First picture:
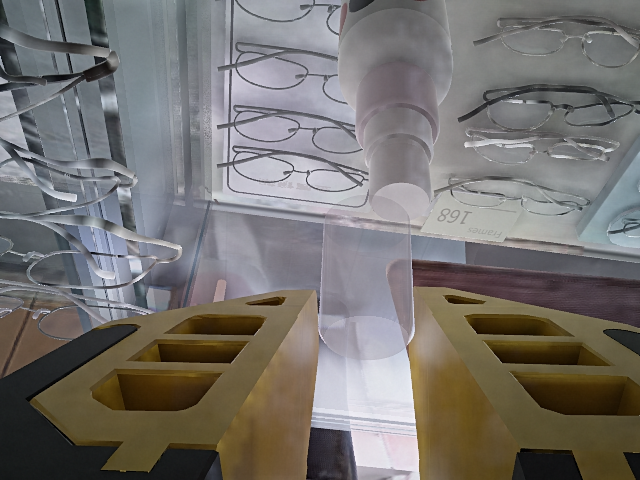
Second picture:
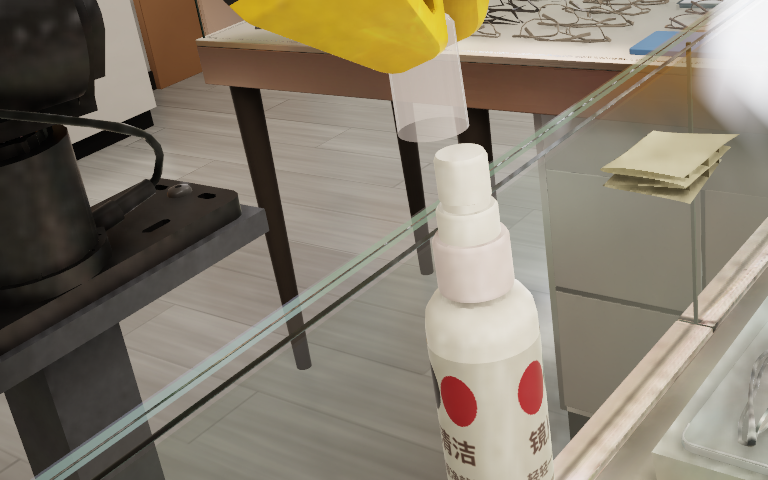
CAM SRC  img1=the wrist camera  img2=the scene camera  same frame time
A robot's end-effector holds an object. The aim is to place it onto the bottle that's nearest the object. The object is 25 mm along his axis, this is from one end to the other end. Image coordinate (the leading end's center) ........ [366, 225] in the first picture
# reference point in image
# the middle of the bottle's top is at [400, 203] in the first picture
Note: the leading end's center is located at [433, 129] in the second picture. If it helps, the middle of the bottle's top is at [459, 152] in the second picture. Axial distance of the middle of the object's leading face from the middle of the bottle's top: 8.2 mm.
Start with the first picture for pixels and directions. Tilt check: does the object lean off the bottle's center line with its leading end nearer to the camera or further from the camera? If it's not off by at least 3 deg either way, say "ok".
ok
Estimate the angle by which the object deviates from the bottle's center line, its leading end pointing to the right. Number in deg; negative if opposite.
-0.1
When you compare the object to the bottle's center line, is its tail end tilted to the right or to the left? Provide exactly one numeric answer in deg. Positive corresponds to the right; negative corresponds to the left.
0.1
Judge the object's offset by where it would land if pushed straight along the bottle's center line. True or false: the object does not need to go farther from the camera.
False
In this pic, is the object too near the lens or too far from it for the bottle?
Too near
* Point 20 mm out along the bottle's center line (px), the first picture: [403, 283]
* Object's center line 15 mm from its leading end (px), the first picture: [366, 289]
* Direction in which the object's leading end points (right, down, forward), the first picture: [0.05, -0.76, 0.65]
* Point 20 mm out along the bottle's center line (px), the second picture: [449, 70]
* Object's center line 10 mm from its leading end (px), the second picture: [427, 87]
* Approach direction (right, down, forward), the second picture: [0.15, 0.90, 0.42]
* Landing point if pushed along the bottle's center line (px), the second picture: [437, 162]
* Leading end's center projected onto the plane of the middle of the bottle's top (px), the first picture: [367, 194]
